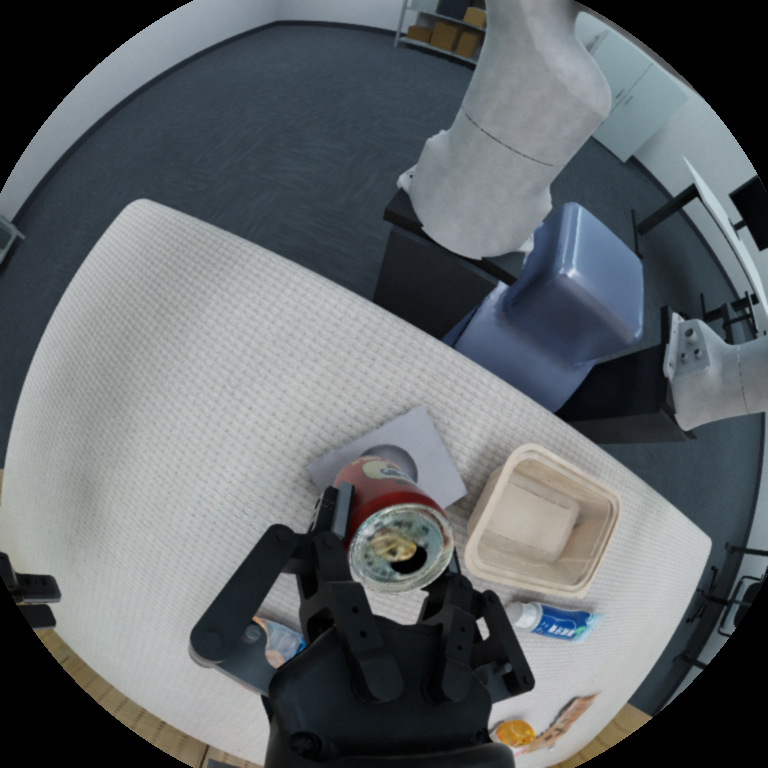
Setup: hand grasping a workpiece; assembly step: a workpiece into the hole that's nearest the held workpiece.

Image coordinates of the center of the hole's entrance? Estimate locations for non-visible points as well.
(385, 477)
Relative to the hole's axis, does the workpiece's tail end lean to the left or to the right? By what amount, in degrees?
Right, 4°
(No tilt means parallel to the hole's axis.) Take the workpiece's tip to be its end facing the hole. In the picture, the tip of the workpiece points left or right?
left
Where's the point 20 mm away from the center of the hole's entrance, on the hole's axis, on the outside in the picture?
(389, 480)
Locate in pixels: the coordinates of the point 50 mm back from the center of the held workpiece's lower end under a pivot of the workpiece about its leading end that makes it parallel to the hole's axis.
(378, 508)
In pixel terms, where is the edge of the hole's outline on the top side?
(385, 444)
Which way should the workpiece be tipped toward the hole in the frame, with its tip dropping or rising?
dropping
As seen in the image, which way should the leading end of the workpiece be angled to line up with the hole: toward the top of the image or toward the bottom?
bottom
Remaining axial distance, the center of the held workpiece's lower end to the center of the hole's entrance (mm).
Unclear from nearly end-on: about 36 to 62 mm. A look from the side would help.
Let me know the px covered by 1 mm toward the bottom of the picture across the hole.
1.1
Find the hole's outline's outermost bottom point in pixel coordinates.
(385, 508)
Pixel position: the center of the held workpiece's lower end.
(370, 490)
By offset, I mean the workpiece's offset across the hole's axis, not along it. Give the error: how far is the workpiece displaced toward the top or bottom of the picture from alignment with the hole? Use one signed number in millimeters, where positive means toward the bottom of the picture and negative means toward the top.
+3 mm
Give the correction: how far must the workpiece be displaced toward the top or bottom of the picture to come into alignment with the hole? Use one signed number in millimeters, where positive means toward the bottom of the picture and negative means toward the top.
-3 mm
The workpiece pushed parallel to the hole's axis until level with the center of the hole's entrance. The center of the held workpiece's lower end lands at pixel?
(365, 480)
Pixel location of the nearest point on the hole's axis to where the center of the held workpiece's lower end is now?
(394, 486)
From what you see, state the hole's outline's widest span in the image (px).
66 px
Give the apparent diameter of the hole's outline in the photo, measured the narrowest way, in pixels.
64 px
